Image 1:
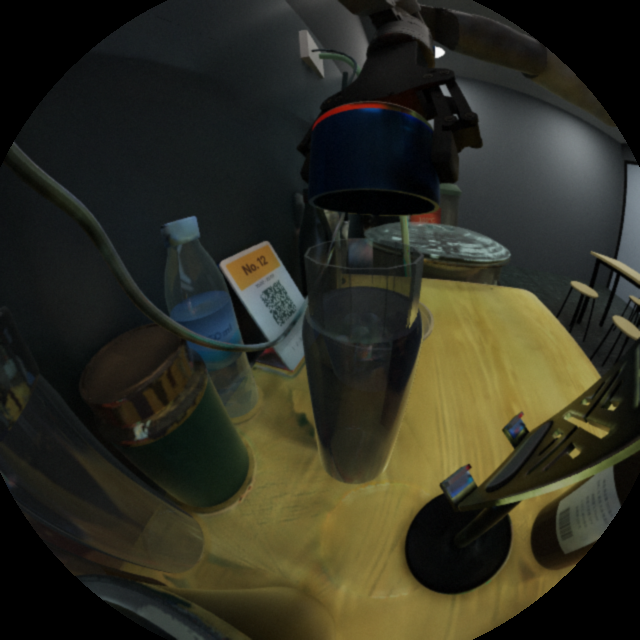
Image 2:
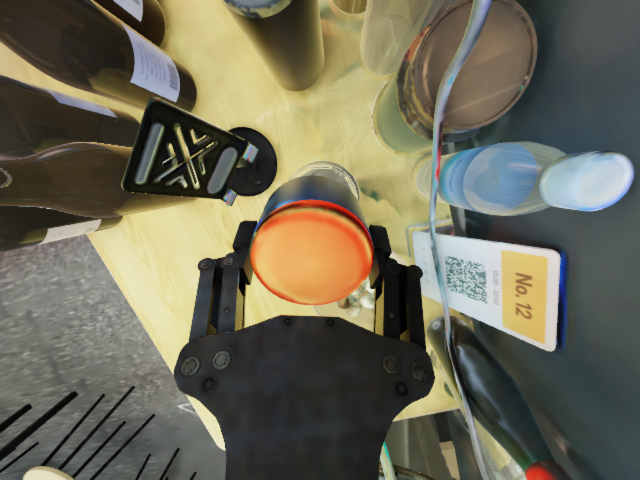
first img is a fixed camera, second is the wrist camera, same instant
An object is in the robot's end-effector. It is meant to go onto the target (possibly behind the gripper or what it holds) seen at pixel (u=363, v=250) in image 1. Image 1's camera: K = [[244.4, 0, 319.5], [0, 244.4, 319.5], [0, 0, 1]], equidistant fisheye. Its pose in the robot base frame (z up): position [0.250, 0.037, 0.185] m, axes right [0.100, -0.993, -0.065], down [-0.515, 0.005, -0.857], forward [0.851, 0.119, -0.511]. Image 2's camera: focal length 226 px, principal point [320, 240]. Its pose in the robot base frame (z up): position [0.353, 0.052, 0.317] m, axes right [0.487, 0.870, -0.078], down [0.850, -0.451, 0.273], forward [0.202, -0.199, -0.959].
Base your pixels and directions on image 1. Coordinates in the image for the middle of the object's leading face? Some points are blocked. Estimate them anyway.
[374, 205]

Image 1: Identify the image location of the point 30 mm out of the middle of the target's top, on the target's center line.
[362, 186]

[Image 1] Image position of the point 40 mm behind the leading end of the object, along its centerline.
[373, 133]

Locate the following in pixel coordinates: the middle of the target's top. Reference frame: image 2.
[318, 205]

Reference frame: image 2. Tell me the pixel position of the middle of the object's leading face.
[313, 224]

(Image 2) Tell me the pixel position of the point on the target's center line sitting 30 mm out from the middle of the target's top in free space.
[314, 212]

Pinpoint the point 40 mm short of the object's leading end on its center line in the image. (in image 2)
[311, 261]

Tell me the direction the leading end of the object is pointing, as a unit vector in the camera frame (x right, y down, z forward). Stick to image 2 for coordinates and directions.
[-0.01, -0.51, 0.86]

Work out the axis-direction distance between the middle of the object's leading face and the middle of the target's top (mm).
21.0 mm

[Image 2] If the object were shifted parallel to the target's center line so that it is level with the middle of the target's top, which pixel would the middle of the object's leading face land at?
[316, 218]

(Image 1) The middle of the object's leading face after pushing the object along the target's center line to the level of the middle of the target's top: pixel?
[374, 246]

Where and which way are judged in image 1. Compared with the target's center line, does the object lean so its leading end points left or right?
Left

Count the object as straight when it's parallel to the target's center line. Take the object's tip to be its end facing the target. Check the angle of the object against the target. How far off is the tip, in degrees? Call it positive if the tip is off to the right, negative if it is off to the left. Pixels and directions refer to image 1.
-1.8°

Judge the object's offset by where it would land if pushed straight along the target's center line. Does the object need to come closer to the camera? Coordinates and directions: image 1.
Yes.

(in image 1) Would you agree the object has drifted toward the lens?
No

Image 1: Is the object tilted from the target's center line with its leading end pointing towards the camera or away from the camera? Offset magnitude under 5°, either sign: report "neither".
Towards

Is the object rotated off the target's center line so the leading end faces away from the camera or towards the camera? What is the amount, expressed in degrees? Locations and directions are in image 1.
Towards, 15.6°

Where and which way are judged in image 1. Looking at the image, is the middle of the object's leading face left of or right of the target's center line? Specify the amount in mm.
Right, 5.0 mm

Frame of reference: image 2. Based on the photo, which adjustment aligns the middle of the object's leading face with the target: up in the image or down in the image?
Up

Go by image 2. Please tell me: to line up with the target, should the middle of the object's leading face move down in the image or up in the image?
Up
